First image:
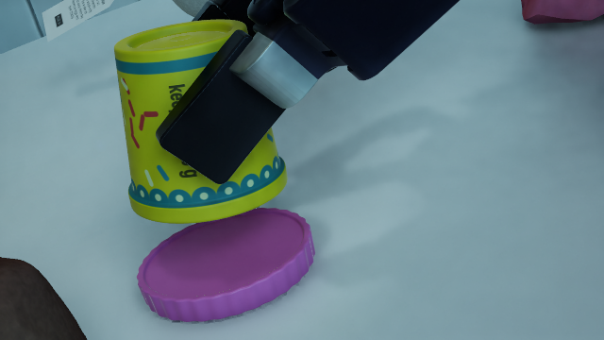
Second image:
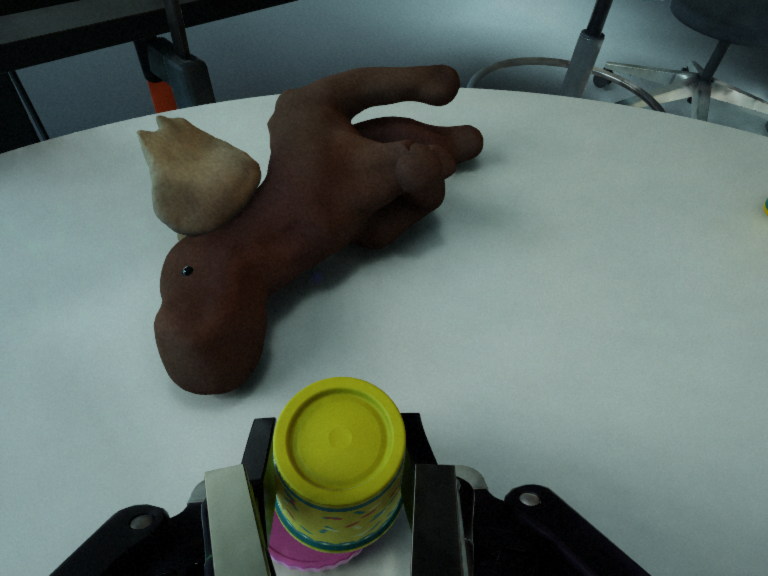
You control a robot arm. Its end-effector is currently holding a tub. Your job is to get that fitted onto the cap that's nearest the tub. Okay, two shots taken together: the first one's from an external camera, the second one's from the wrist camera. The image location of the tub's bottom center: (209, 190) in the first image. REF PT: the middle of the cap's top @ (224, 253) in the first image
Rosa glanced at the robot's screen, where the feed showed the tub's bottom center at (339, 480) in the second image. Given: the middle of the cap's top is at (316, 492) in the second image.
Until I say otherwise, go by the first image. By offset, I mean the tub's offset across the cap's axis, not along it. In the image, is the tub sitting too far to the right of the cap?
Yes

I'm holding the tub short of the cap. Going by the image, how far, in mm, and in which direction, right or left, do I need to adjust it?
1.7 mm, left

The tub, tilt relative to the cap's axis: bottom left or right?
left

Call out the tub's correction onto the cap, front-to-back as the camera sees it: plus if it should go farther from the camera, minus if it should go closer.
-8.9 mm

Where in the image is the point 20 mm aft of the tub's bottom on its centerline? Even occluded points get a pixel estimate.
(197, 126)

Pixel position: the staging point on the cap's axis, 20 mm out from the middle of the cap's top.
(204, 192)

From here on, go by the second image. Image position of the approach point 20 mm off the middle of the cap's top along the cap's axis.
(314, 471)

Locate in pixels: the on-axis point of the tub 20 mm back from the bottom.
(340, 464)

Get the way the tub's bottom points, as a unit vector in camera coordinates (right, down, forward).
[-0.07, 0.56, 0.82]

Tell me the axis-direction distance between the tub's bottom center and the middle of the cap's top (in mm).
16.7 mm

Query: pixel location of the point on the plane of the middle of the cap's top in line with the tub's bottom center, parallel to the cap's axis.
(339, 498)

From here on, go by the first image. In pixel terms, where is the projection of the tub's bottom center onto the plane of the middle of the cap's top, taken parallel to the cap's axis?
(225, 239)

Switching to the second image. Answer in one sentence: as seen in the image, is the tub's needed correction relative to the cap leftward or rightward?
Its needed correction is leftward.

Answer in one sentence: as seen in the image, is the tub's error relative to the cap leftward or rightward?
Its error is rightward.
